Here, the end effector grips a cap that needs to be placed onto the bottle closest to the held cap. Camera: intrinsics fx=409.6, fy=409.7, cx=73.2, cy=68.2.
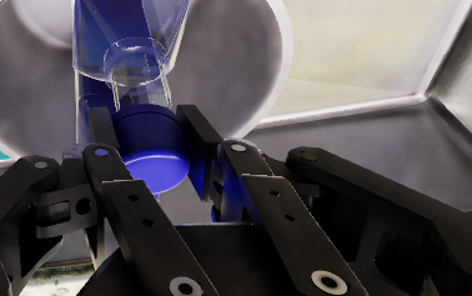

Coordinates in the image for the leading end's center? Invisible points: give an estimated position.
(141, 129)
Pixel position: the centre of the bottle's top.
(143, 104)
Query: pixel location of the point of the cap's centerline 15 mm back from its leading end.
(147, 159)
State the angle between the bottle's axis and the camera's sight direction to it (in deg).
48
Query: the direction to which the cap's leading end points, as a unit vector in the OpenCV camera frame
[-0.04, -0.67, 0.74]
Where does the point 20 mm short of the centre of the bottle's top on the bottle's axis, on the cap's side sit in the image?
(150, 139)
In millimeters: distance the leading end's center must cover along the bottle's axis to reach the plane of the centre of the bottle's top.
14.7 mm
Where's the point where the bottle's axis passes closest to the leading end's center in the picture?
(148, 129)
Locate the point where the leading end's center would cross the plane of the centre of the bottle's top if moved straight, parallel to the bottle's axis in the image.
(136, 104)
